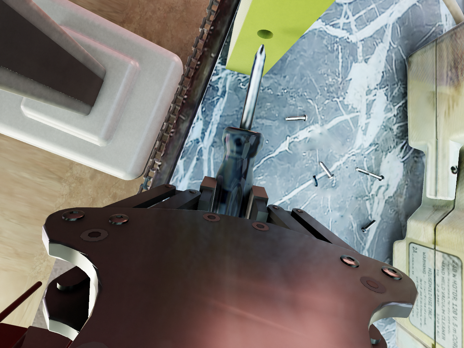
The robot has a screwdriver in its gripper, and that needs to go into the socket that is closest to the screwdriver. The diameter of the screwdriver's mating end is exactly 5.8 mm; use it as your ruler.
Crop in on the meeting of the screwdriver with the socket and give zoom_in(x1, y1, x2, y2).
zoom_in(210, 0, 320, 110)
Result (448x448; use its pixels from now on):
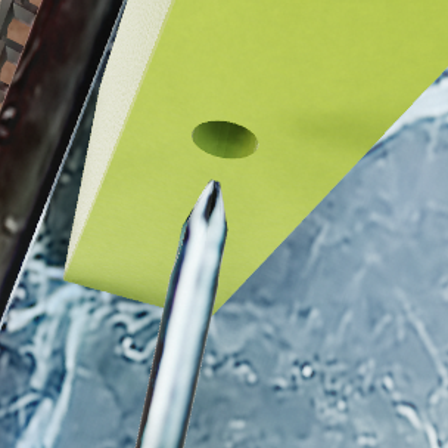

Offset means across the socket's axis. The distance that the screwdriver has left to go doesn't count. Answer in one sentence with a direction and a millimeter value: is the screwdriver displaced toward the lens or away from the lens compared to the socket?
It is displaced 4 mm toward the lens.

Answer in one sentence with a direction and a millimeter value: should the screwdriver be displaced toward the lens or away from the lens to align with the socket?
It should be displaced 4 mm away from the lens.

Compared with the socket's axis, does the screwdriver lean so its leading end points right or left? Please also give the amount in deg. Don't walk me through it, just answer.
0°

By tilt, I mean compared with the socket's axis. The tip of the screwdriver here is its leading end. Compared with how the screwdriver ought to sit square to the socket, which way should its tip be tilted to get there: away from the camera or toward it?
Away from the camera

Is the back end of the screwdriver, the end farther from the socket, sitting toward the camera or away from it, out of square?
Away from it

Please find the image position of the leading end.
(214, 181)

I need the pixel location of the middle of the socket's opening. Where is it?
(224, 140)

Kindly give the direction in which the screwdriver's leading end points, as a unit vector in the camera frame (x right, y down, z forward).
[0.20, -0.96, -0.18]

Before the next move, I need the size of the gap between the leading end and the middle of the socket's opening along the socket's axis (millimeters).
7

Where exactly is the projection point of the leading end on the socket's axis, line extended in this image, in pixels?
(212, 199)

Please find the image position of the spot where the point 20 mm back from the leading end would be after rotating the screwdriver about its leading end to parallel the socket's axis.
(179, 355)

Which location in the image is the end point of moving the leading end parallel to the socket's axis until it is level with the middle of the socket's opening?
(227, 120)
